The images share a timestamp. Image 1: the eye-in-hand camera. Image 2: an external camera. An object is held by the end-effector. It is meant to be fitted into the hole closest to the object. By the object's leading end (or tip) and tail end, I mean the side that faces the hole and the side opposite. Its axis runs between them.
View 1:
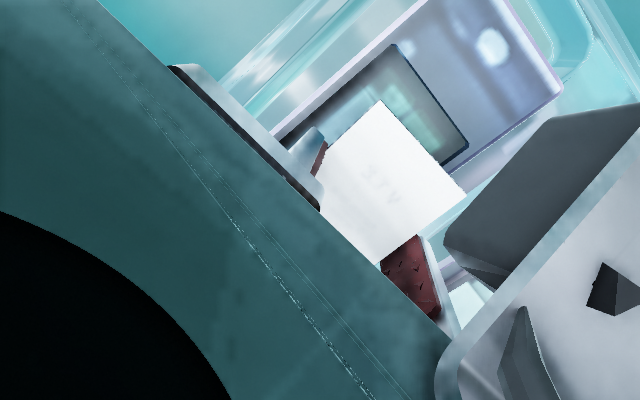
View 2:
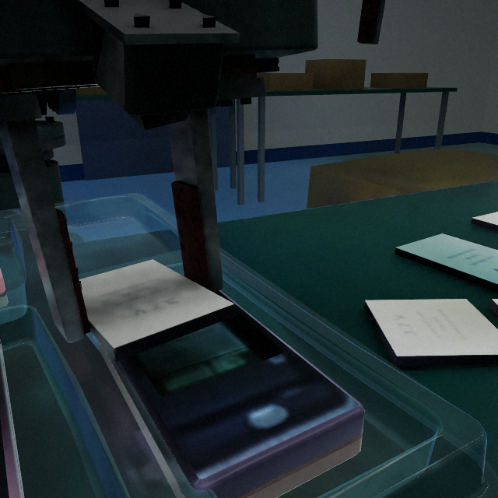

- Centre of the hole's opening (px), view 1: [352, 160]
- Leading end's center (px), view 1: [346, 210]
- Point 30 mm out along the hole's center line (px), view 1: [352, 180]
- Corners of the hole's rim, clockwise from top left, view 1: [240, 173], [394, 39], [472, 145], [317, 259]
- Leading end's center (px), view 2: [139, 305]
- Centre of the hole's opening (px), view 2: [183, 324]
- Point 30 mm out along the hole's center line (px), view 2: [178, 248]
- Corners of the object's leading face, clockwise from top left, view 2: [59, 295], [154, 268], [236, 316], [116, 362]
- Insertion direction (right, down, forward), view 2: [0.00, 0.94, 0.35]
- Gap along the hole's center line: 6.0 mm
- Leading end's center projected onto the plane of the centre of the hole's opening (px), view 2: [140, 319]
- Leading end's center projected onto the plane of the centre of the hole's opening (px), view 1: [347, 205]
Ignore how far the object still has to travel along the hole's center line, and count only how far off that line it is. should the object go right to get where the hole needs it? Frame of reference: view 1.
yes
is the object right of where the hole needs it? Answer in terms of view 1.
no
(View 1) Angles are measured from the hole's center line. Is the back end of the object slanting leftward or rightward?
It slants leftward.
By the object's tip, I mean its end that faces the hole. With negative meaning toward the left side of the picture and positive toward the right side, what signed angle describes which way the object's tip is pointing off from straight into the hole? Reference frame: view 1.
+2°
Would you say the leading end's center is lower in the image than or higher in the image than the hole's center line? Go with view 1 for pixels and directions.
Lower
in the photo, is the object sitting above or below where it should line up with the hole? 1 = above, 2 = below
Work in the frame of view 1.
2
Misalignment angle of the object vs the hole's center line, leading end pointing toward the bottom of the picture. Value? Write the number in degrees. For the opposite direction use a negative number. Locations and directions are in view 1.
-5
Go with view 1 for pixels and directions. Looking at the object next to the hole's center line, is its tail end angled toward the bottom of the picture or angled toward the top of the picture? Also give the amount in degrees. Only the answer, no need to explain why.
Down, 5 deg
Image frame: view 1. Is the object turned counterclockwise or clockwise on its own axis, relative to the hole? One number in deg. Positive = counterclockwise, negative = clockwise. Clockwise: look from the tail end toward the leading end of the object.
4
